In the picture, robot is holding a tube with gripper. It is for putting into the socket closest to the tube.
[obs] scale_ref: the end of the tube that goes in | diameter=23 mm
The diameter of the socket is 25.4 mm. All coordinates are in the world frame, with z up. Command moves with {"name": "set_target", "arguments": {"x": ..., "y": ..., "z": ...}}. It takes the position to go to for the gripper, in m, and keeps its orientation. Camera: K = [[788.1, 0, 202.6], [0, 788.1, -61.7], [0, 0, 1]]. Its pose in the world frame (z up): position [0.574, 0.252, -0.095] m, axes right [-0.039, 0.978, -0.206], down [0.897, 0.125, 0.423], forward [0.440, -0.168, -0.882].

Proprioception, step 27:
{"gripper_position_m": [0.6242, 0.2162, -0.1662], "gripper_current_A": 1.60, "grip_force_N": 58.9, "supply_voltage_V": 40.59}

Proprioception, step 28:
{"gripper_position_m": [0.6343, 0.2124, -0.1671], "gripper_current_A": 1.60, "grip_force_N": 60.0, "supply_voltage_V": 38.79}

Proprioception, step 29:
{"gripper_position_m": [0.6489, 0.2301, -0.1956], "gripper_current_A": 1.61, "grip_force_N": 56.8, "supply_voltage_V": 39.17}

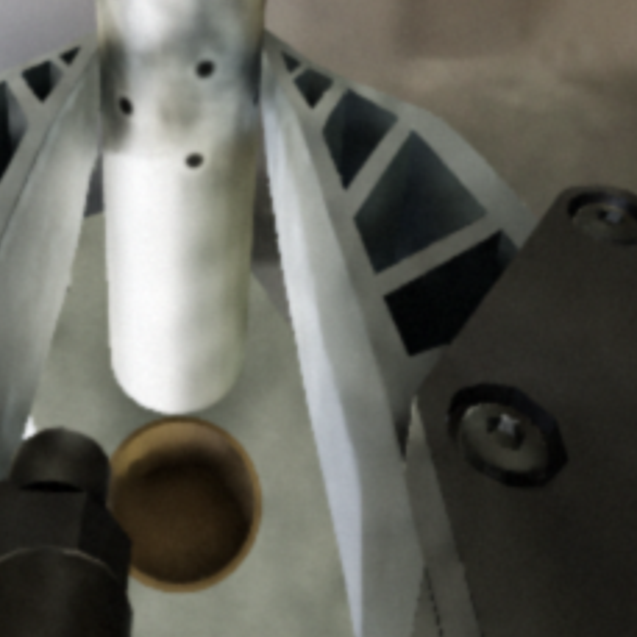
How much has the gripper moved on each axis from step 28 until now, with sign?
[0.0146, 0.0177, -0.0285]
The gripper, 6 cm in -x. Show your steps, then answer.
Now at [0.6489, 0.2301, -0.1956]
Move by [-0.0600, 0.0000, 0.0000]
x: 0.6489 - 0.0600 = 0.5889
y: 0.2301 + 0.0000 = 0.2301
z: -0.1956 + 0.0000 = -0.1956
Answer: {"name": "set_target", "arguments": {"x": 0.5889, "y": 0.2301, "z": -0.1956}}
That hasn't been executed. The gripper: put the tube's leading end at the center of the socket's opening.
{"name": "set_target", "arguments": {"x": 0.6697, "y": 0.2337, "z": -0.1841}}
